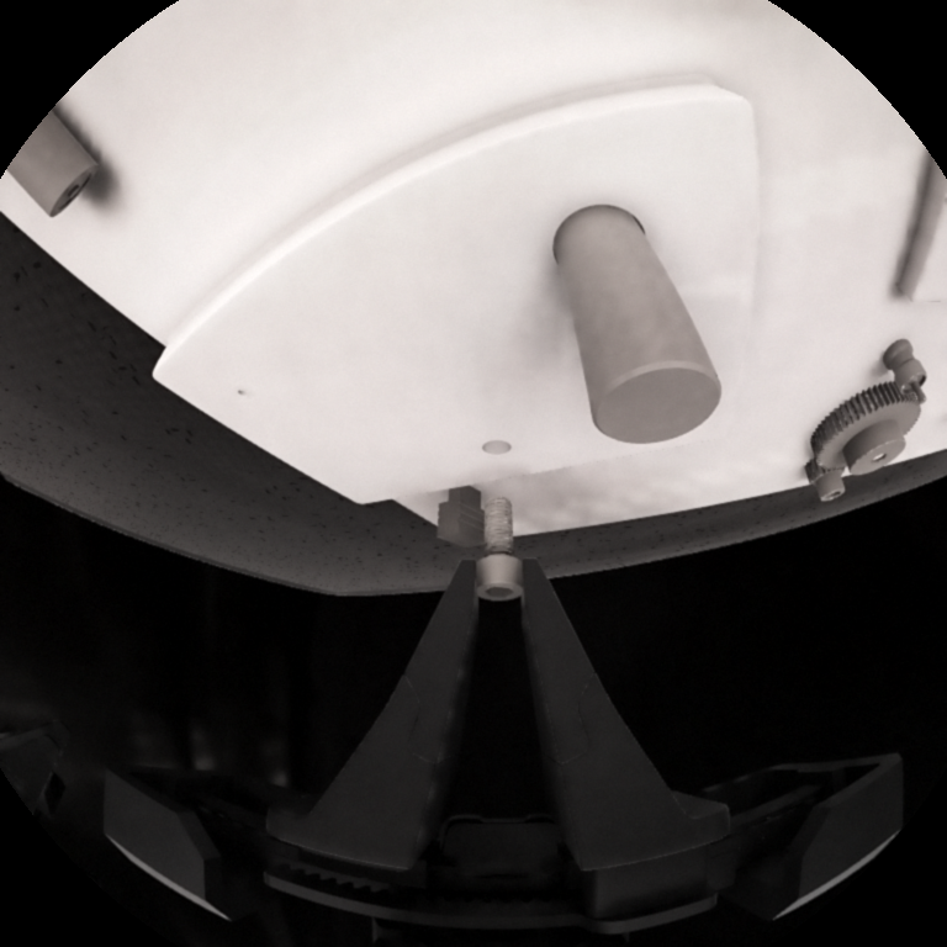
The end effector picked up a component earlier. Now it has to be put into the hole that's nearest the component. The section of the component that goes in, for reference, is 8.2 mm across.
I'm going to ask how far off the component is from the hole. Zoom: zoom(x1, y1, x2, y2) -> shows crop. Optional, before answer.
zoom(360, 420, 570, 630)
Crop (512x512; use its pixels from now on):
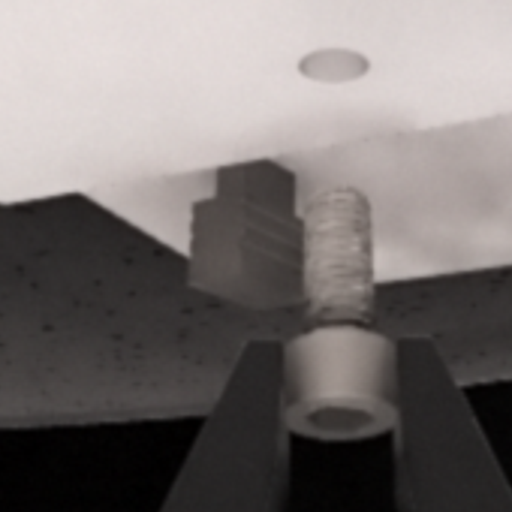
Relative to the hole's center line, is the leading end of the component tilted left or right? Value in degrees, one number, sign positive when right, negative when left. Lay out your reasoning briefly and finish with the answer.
Leading end at (337, 204)
20 mm back along its center line: (339, 351)
If it were straight, that would be at (338, 364)
The difference has a component of 1.3 px right
At about 8.86 px/mm, that's 1.3 / 8.86 = 0.1 mm
Its back end leans asin(0.1 / 20) = 0° that way
So: 0
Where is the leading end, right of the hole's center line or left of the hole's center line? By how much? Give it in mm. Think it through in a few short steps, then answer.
Leading end at (337, 204), hole at (334, 67)
Gap along the axis ≈ 18.0 mm
Pushed straight in, it lands at (335, 76)
Its miss has a component of 1.6 px right
Scale that way ≈ 7.71 px/mm
Offset = 1.6 / 7.71 = 0.2 mm
So: right, 0.2 mm
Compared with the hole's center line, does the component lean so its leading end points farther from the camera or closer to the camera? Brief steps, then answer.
If it were straight, the component would be seen about 68° from end-on
It's seen about 55° from end-on
Its back end leans 68 - 55 = 13° closer to the camera, so its leading end points farther from the camera
So: farther
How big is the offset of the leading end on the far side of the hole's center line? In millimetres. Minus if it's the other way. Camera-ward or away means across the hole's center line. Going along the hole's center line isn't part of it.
2.2
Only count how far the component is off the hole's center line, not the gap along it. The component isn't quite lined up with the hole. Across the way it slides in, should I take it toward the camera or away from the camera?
toward
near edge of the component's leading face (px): (337, 184)
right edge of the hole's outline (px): (369, 67)
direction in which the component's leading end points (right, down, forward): [0.02, -0.77, 0.64]
